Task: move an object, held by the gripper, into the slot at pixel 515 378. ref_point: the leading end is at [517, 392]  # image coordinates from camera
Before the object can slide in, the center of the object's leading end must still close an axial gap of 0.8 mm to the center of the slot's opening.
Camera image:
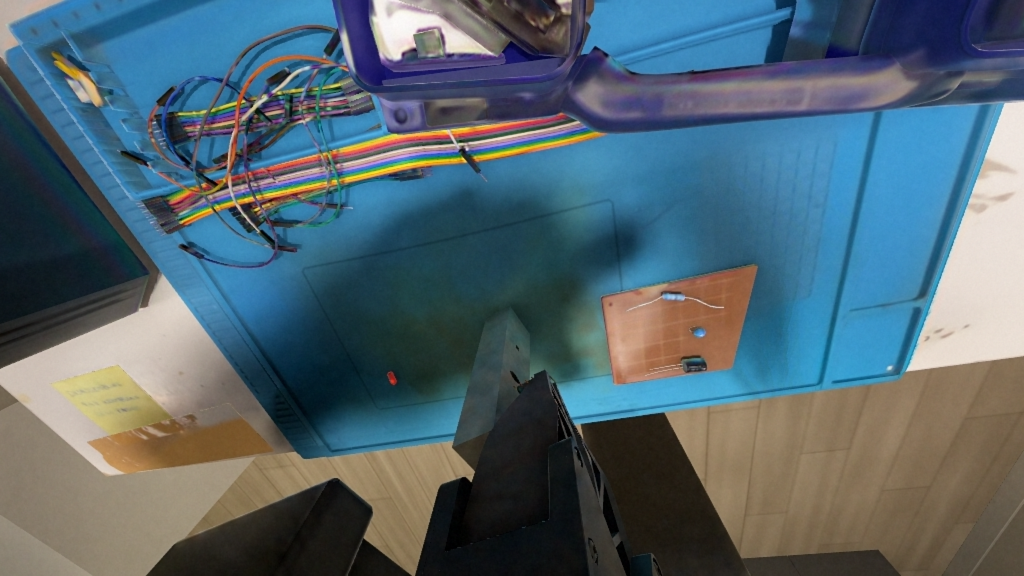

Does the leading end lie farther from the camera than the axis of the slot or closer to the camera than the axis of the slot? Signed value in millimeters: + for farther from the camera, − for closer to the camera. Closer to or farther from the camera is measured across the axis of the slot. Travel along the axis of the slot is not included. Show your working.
Leading end at [517, 392], slot at [515, 378]
Gap along the axis ≈ 0.8 mm
Pushed straight in, it lands at [516, 393]
Its miss has a component of 5.5 px closer to the camera
Scale that way ≈ 0.82 px/mm
Offset = 5.5 / 0.82 = 6.7 mm
Answer: -6.7
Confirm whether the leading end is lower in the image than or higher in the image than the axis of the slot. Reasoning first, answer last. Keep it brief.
Leading end at [517, 392], slot at [515, 378]
Gap along the axis ≈ 0.8 mm
Pushed straight in, it lands at [516, 393]
Its miss has a component of 14.1 px down in the image
Scale that way ≈ 2.25 px/mm
Offset = 14.1 / 2.25 = 6.3 mm
Answer: Lower
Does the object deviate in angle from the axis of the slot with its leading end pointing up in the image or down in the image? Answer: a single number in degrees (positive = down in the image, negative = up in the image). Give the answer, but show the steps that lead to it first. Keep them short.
Leading end at [517, 392]
10 mm back along its center line: [537, 382]
If it were straight, that would be at [536, 383]
The difference has a component of 0.7 px up in the image
At about 2.36 px/mm, that's 0.7 / 2.36 = 0.3 mm
Its rear end leans asin(0.3 / 10) = 2° that way, so its leading end points down in the image
Answer: 2
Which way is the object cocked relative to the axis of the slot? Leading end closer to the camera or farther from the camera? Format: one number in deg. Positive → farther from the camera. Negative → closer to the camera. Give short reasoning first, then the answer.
If it were straight, the object would be seen about 67° from end-on
It's seen about 76° from end-on
Its rear end leans 76 - 67 = 9° farther from the camera, so its leading end points closer to the camera
Answer: -9
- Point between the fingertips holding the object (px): [532, 382]
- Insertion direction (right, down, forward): [-0.84, 0.48, 0.26]
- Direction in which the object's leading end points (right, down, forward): [-0.87, 0.48, 0.11]
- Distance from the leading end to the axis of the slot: 9.2 mm
